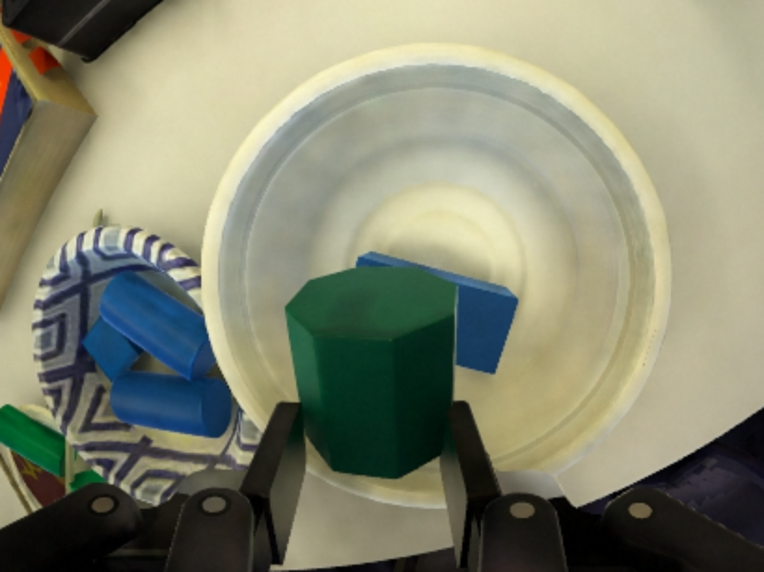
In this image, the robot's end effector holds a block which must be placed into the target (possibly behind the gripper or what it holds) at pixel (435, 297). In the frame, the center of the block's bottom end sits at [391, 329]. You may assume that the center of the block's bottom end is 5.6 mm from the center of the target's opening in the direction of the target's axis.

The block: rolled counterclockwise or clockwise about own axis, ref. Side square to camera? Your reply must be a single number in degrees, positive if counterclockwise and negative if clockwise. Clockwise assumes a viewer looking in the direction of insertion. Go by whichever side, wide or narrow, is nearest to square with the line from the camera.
20
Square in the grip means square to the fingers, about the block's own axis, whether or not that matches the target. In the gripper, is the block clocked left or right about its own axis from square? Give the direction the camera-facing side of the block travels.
left
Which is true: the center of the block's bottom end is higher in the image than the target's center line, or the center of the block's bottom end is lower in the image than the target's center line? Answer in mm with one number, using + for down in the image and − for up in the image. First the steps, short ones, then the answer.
Leading end at [391, 329], target at [435, 297]
Gap along the axis ≈ 5.6 mm
Pushed straight in, it lands at [393, 324]
Its miss has a component of 28.1 px down in the image
Scale that way ≈ 3.25 px/mm
Offset = 28.1 / 3.25 = 8.6 mm
=> 8.6
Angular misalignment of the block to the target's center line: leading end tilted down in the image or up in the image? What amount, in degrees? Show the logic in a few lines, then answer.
Leading end at [391, 329]
30 mm back along its center line: [368, 392]
If it were straight, that would be at [375, 364]
The difference has a component of 29.3 px down in the image
At about 4.03 px/mm, that's 29.3 / 4.03 = 7.3 mm
Its back end leans asin(7.3 / 30) = 14° that way, so its leading end points up in the image
=> up, 14°
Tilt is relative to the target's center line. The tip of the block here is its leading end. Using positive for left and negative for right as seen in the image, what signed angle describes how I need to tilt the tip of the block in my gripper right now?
3°
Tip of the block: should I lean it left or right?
Left.
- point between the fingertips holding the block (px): [373, 436]
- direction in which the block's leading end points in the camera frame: [0.23, -0.25, 0.94]
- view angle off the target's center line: 11°
